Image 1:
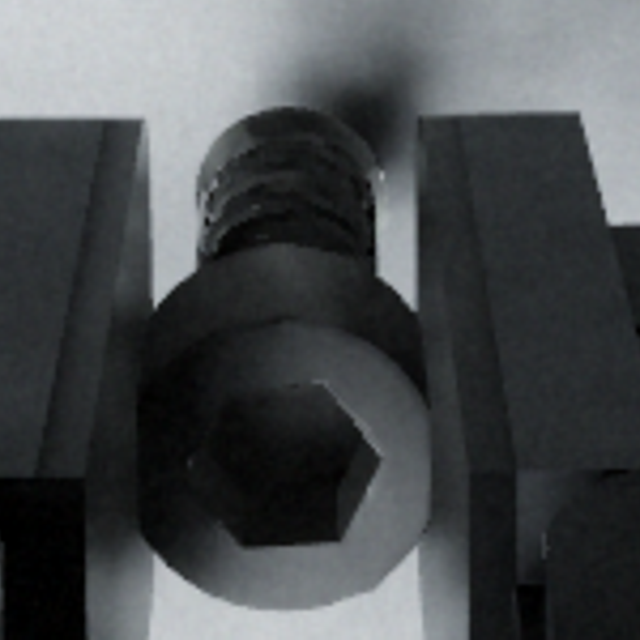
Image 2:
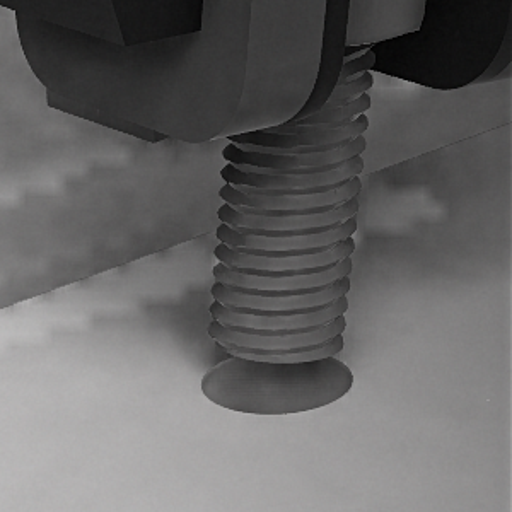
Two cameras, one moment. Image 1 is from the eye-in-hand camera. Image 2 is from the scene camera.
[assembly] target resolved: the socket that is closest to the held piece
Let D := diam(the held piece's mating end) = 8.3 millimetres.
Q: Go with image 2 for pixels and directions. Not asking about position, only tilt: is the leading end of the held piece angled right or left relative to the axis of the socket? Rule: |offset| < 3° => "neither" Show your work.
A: Leading end at (274, 340)
10 mm back along its center line: (289, 189)
If it were straight, that would be at (274, 194)
The difference has a component of 14.3 px right
At about 17.24 px/mm, that's 14.3 / 17.24 = 0.8 mm
Its rear end leans asin(0.8 / 10) = 5° that way, so its leading end points left
Final answer: Left

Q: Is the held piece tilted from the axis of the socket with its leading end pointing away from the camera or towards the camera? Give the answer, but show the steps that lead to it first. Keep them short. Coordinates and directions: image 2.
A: If it were straight, the held piece would be seen about 64° from end-on
It's seen about 69° from end-on
Its rear end leans 69 - 64 = 5° away from the camera, so its leading end points towards the camera
Final answer: Towards

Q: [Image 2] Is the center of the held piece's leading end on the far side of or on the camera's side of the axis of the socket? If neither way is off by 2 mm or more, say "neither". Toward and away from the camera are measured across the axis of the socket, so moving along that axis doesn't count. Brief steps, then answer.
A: Image 2: leading end at (274, 340), socket at (276, 379)
Image 1: leading end at (288, 210), socket at (291, 198)
Let g be the gap along the axis, d the offset away from image 2's camera, and s the offset to the right in image 2
s ≈ -0.1 mm
In image 2 it looks 2.5 mm out along the axis: 0.89 g + 0.45 d = 2.5
In image 1 it looks 0.6 mm out along the axis: 0.39 g - 0.86 d + 0.32 s = 0.6
Solving: g = 2.6 mm, d = 0.4 mm
Final answer: neither
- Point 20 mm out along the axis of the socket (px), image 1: (231, 373)
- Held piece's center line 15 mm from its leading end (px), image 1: (284, 336)
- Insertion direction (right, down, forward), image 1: [0.11, -0.22, 0.97]
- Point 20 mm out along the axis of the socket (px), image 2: (277, 81)
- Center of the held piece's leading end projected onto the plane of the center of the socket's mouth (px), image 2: (274, 376)
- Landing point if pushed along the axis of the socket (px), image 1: (294, 190)

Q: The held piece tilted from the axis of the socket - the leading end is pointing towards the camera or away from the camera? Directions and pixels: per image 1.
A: Away
